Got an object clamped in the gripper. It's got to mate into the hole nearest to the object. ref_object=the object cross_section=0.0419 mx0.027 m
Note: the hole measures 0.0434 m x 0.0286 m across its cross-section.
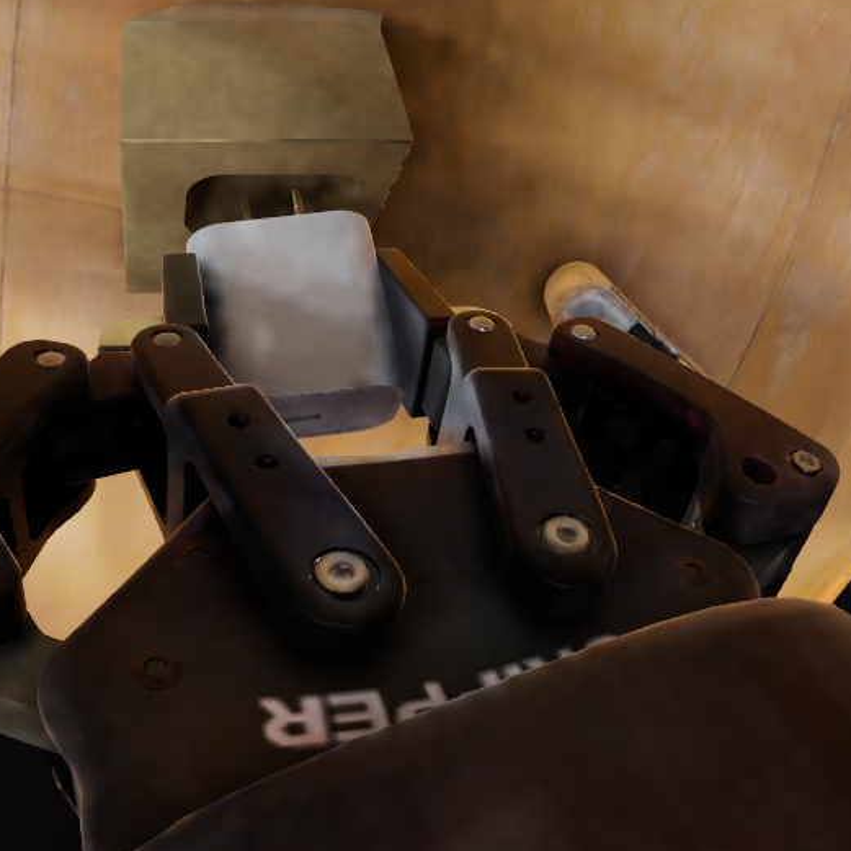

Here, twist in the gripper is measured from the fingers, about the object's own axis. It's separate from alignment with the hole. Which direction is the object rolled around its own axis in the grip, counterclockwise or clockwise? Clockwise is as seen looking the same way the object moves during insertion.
Counterclockwise
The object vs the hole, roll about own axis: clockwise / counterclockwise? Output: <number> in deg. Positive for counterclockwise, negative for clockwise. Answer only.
+9
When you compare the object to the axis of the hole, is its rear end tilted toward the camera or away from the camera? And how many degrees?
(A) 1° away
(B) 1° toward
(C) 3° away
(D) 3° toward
D
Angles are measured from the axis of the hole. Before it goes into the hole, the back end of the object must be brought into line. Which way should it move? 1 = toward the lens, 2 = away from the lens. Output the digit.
2
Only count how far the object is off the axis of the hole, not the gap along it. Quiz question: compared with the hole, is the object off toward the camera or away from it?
Toward it
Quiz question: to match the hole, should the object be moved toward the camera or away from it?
Away from it
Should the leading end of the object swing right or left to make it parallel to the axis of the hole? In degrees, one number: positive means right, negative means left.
+1
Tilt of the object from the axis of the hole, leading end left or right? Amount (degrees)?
Left, 1°
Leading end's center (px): (270, 195)
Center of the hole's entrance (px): (271, 207)
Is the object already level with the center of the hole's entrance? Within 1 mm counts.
Yes
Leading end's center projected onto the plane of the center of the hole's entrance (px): (270, 193)
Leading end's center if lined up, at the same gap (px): (271, 209)
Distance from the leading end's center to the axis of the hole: 6 mm
